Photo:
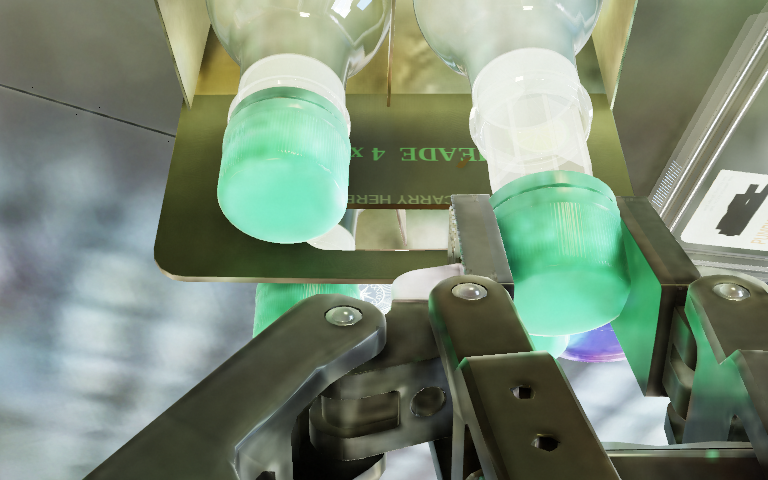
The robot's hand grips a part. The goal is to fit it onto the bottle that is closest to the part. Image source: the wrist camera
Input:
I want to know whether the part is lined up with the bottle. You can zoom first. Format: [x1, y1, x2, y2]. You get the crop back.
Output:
[420, 70, 670, 320]
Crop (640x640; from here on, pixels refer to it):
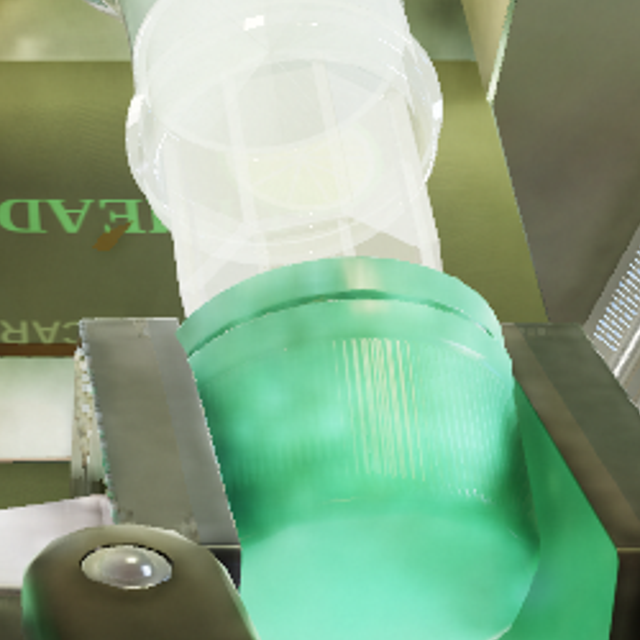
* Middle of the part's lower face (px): [329, 363]
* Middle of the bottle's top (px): [314, 300]
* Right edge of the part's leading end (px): [502, 336]
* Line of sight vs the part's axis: 54°
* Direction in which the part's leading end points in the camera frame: [0.00, -0.82, 0.58]
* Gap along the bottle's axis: 6.9 mm
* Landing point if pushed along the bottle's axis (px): [317, 297]
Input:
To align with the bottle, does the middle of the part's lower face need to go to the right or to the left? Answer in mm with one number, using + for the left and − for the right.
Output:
0.3
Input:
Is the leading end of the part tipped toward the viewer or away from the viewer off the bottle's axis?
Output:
Toward
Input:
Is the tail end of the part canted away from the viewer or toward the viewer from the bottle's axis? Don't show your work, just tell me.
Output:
Away
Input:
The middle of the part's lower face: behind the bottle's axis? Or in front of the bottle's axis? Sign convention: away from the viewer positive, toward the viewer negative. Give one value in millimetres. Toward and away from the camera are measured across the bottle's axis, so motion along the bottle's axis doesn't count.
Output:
-0.4
